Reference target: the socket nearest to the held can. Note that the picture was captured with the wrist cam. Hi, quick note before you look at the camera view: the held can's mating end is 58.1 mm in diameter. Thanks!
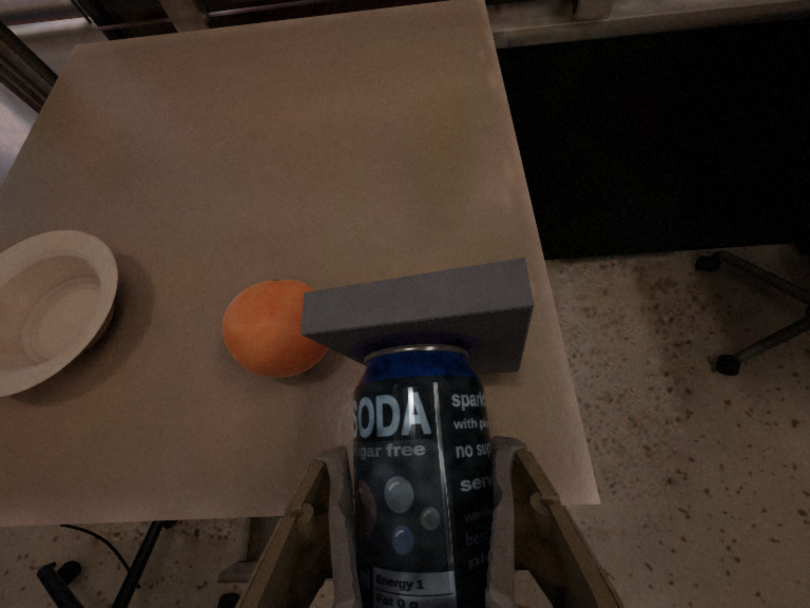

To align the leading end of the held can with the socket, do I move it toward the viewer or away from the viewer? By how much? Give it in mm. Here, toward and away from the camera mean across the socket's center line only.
Can't tell exactly from this view: probably between 3 mm away and 14 mm away. I'd look again from closer, or from another side.
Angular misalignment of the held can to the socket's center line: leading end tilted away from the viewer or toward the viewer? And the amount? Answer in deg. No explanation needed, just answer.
Toward, 0.8 degrees
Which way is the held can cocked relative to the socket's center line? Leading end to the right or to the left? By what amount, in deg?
Left, 1.0 degrees
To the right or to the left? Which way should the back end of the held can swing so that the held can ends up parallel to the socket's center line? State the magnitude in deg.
Left, 1.0 degrees
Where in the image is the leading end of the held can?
(415, 356)
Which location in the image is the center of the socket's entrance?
(416, 350)
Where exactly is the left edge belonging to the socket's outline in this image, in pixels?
(362, 353)
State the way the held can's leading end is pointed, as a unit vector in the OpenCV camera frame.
[-0.05, -0.93, 0.36]
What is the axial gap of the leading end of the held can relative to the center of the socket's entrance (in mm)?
4 mm
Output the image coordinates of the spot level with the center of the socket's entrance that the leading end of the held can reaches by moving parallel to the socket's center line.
(415, 348)
